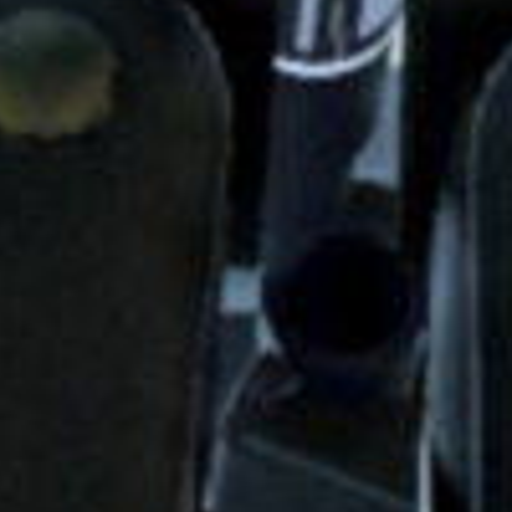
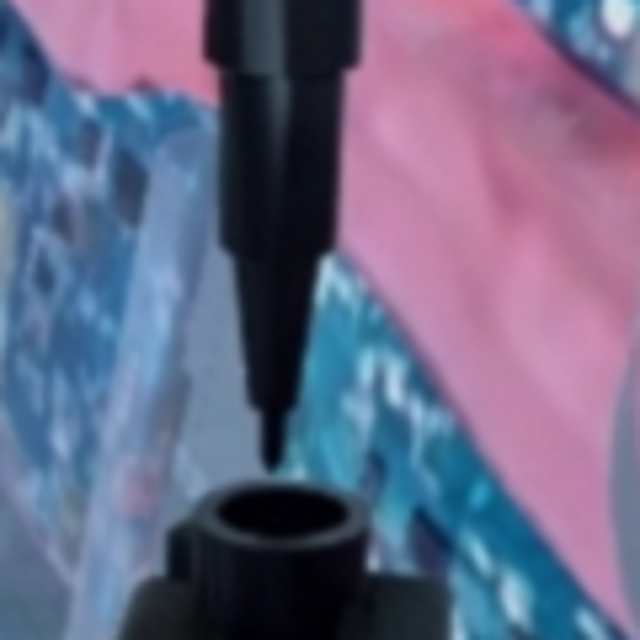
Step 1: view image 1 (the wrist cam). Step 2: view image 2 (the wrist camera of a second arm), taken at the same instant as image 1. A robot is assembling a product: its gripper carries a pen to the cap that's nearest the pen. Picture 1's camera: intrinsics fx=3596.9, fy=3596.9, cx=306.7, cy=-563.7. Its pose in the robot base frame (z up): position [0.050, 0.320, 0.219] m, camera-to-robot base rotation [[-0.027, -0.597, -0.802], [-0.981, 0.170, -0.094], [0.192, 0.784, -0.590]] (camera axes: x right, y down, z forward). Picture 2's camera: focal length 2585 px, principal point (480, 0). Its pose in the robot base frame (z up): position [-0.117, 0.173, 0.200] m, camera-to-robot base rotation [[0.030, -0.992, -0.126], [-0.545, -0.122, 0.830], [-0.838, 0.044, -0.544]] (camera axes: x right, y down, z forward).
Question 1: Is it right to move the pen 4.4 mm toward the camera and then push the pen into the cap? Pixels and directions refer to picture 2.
Yes. It's already straight, so go ahead.
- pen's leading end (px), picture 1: (276, 278)
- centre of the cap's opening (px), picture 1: (345, 294)
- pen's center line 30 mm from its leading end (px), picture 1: (303, 72)
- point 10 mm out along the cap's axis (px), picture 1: (356, 231)
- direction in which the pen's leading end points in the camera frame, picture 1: [-0.06, 0.58, 0.81]
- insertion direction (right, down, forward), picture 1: [-0.06, 0.58, 0.81]
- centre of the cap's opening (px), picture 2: (282, 513)
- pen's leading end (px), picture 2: (271, 472)
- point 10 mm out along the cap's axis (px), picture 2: (287, 357)
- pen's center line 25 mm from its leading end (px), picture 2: (282, 83)
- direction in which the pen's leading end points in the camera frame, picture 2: [-0.04, 0.98, 0.21]
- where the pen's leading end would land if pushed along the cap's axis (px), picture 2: (271, 484)
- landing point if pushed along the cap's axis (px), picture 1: (276, 282)
